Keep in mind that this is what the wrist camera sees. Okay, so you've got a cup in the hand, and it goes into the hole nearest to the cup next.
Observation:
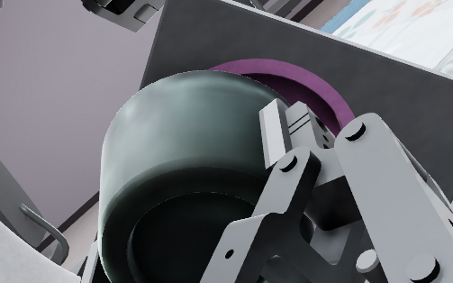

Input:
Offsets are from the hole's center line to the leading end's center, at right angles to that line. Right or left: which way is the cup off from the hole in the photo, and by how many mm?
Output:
Left, 18 mm

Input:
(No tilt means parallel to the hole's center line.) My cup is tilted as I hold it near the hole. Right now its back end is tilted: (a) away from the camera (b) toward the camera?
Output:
a

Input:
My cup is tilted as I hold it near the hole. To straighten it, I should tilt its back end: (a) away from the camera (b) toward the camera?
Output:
b

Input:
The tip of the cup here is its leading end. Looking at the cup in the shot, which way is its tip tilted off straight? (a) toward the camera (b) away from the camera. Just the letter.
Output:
a

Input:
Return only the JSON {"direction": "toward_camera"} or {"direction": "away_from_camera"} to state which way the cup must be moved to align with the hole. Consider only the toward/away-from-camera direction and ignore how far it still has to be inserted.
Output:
{"direction": "away_from_camera"}
